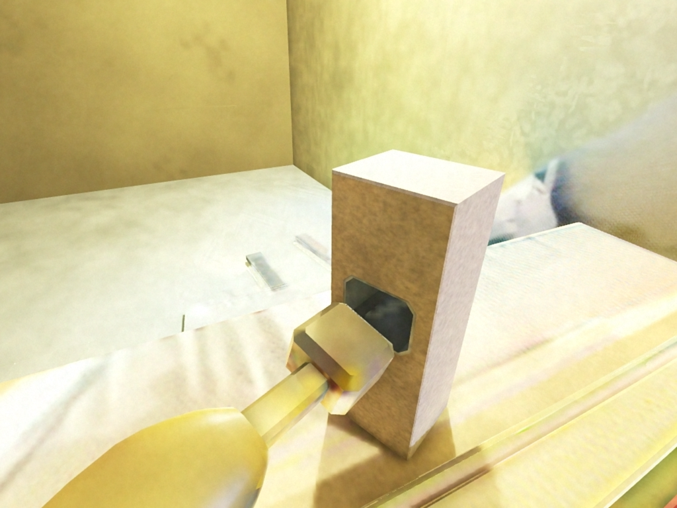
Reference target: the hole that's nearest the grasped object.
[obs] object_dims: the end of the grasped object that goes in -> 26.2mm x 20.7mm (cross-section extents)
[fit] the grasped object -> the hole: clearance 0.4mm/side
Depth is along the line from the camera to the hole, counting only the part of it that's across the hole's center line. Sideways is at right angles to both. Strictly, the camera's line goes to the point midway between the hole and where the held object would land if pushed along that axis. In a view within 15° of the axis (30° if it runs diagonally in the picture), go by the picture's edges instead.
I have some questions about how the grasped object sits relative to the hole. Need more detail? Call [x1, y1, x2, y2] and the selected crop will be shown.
[110, 168, 450, 508]
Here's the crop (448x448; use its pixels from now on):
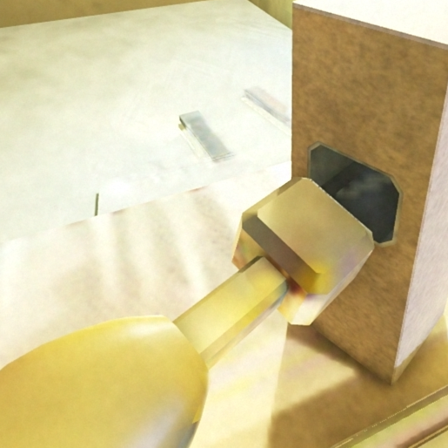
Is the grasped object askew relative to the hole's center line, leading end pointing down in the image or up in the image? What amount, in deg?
up, 0.9 deg
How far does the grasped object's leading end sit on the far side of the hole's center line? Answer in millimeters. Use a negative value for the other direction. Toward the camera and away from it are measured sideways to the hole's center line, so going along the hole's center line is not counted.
+4.3
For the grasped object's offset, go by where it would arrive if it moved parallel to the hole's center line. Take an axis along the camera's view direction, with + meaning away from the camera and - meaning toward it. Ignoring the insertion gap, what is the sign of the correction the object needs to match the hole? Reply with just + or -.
-
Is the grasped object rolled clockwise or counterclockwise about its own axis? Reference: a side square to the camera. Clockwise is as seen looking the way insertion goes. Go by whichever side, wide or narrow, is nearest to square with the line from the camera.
counterclockwise
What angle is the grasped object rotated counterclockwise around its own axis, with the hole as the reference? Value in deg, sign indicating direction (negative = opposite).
-18.4
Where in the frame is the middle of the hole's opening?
(350, 194)
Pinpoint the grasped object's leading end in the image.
(331, 220)
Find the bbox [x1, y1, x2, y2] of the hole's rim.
[308, 139, 401, 250]
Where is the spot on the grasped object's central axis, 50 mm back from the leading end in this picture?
(169, 365)
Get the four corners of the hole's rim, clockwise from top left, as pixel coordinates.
(311, 139), (401, 182), (390, 250), (308, 203)
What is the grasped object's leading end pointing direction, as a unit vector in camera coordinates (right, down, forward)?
[0.64, -0.38, 0.67]
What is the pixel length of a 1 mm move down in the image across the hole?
4.0
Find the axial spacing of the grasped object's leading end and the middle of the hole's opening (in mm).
6.9 mm
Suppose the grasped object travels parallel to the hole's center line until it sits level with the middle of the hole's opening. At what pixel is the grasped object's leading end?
(347, 207)
